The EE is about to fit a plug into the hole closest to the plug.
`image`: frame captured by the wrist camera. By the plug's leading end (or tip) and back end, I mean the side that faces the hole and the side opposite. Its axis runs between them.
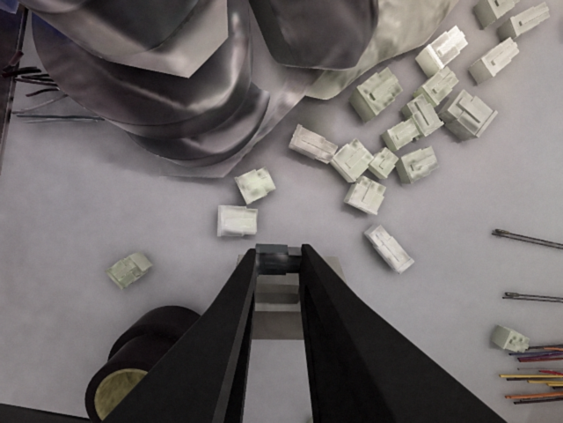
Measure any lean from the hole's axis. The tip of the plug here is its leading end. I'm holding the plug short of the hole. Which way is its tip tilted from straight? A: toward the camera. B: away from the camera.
A
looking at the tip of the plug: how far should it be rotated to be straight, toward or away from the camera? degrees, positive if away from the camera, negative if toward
+7°
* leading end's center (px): (277, 271)
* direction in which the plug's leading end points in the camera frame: [-0.08, 0.88, 0.47]
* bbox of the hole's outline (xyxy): [251, 283, 301, 303]
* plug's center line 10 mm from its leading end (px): (279, 253)
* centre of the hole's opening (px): (276, 293)
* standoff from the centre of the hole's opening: 16 mm
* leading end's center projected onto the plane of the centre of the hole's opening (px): (276, 292)
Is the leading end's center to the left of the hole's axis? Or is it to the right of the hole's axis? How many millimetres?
0 mm
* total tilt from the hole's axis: 7 degrees
